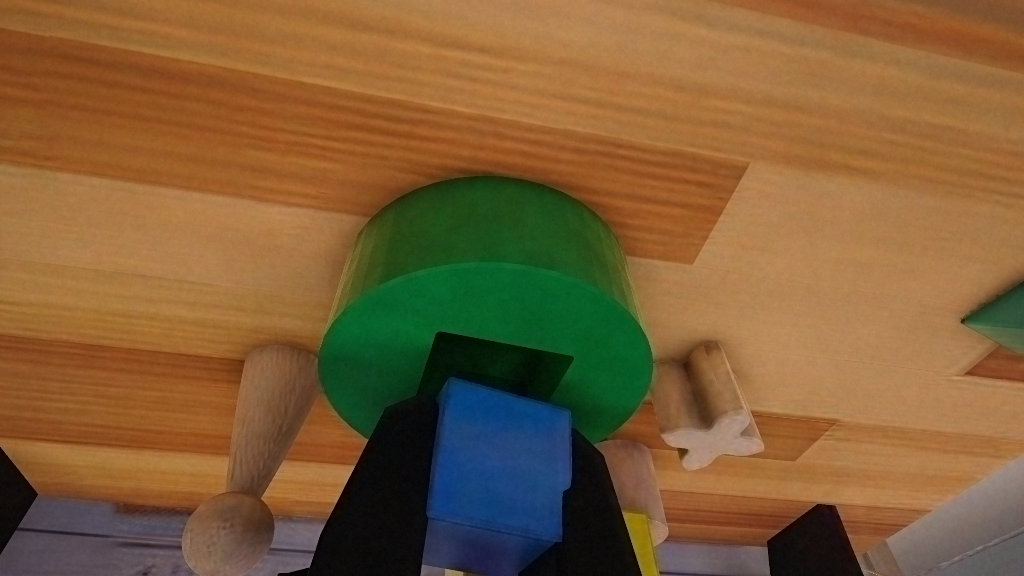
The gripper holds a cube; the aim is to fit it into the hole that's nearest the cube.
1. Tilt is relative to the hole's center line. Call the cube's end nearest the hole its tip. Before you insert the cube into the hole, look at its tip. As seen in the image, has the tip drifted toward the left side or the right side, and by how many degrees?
The right side, 5 degrees
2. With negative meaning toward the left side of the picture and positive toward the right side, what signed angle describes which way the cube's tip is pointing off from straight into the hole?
+5°
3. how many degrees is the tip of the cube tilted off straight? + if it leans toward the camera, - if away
+4°
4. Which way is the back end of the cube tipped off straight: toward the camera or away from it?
The back end is tipped away from the camera.
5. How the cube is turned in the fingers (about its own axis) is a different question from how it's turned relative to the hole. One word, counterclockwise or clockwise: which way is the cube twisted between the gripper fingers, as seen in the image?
clockwise
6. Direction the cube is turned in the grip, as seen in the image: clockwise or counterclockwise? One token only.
clockwise
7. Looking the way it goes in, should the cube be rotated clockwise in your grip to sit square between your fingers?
No
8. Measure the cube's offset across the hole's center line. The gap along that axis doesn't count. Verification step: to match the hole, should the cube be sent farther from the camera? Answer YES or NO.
NO
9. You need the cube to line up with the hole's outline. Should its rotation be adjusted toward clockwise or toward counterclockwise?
It should be adjusted toward counterclockwise.
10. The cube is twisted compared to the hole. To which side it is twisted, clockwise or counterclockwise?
Clockwise
